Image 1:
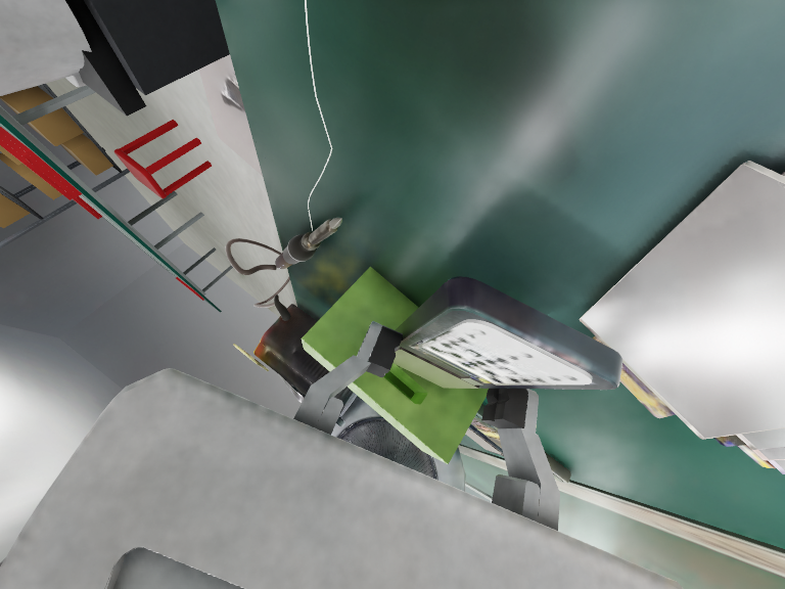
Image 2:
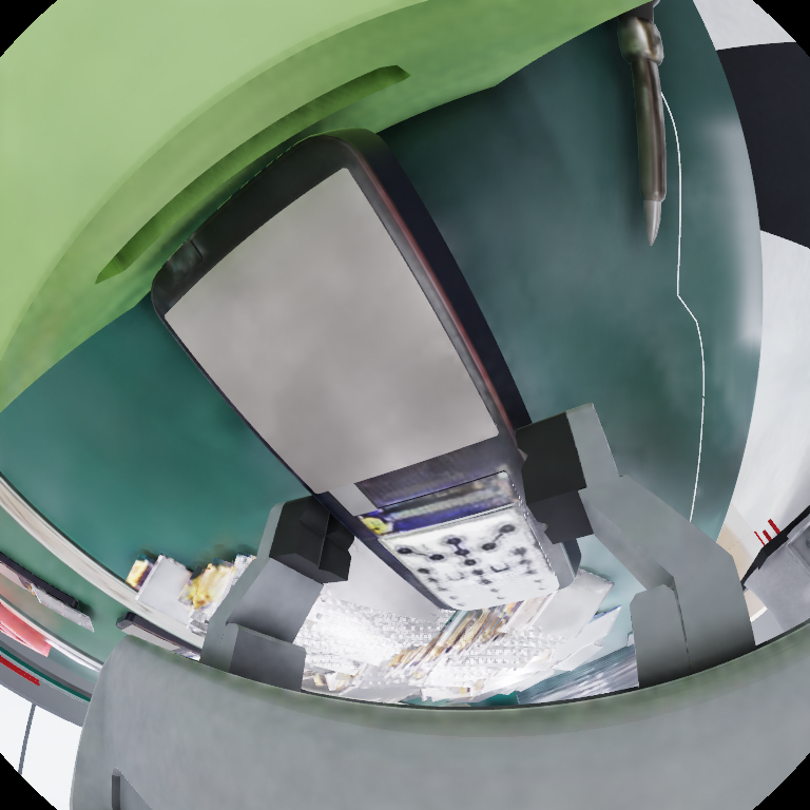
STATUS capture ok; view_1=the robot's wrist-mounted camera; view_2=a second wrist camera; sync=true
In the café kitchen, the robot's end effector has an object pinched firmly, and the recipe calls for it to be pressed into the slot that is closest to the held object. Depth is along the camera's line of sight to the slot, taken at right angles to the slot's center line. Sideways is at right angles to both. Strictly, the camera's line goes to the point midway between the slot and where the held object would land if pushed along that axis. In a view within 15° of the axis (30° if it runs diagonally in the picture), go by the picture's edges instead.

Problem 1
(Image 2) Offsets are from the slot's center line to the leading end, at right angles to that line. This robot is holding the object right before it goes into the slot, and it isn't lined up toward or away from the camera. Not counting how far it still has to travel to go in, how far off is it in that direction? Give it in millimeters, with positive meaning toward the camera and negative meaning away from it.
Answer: -13.2 mm

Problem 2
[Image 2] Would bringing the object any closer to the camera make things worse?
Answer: No

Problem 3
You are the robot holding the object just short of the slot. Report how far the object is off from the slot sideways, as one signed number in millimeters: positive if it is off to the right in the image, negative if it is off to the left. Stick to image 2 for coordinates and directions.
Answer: -3.7 mm

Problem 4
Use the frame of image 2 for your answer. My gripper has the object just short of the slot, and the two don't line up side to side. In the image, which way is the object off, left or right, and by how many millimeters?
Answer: Left, 3.7 mm

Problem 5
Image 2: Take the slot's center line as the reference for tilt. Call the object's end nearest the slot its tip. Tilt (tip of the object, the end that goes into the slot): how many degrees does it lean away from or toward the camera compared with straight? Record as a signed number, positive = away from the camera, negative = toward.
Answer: 4°

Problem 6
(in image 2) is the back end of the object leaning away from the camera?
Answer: no

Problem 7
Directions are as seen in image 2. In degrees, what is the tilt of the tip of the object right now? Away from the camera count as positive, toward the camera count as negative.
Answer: +4°
